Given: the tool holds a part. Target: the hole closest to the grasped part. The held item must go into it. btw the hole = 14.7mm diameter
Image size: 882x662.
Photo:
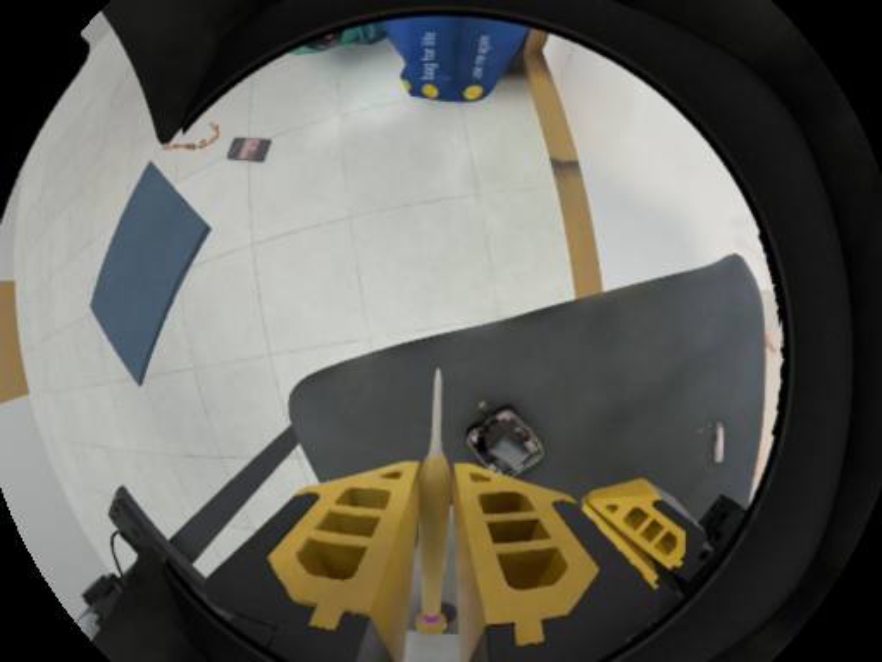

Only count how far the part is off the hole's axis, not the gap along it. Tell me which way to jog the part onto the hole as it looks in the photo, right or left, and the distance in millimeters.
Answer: Right, 6.6 millimeters
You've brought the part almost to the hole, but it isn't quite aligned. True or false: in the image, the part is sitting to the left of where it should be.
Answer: True
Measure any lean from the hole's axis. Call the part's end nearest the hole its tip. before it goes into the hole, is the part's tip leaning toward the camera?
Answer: no
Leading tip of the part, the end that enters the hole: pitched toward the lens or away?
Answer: Away
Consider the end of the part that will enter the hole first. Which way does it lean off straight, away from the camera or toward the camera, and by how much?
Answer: Away from the camera, 6°
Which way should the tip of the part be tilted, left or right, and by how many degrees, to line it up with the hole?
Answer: Right, 9 degrees
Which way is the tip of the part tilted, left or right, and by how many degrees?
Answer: Left, 9 degrees
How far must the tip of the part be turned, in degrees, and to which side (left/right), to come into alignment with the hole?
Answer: 9 degrees, right
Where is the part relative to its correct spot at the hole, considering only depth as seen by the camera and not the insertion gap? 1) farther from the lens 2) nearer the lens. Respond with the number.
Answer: 2
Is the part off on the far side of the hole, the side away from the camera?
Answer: No
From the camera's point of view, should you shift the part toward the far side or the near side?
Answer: The far side
